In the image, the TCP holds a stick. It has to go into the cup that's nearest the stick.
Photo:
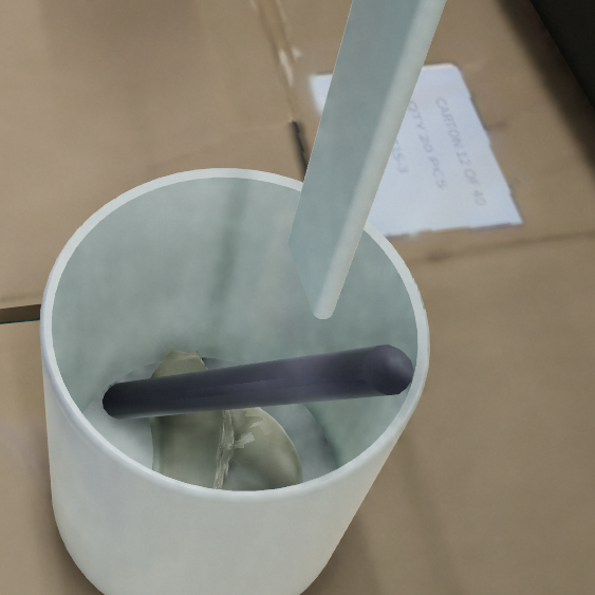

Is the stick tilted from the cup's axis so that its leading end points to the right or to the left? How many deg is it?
right, 0.1°

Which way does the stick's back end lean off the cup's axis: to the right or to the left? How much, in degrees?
left, 0.1°

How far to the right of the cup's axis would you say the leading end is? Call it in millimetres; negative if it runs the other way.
12.8

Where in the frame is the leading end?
(309, 277)

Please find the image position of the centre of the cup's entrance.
(232, 317)

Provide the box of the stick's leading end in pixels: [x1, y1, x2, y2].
[285, 234, 334, 323]

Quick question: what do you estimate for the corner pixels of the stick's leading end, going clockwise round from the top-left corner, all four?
(285, 237), (305, 234), (334, 319), (313, 323)

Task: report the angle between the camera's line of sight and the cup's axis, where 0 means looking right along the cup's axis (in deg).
32.3°

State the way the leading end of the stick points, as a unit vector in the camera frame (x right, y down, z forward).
[0.02, 0.54, 0.84]

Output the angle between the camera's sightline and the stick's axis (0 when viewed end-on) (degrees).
34.4°

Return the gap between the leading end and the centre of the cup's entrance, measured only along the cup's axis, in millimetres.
21.2 mm

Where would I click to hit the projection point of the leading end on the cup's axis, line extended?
(244, 261)

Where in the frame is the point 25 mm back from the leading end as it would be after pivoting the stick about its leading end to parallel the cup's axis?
(333, 199)

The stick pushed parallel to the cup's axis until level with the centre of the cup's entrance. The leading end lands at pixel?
(292, 333)

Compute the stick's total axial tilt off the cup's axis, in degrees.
0.7°
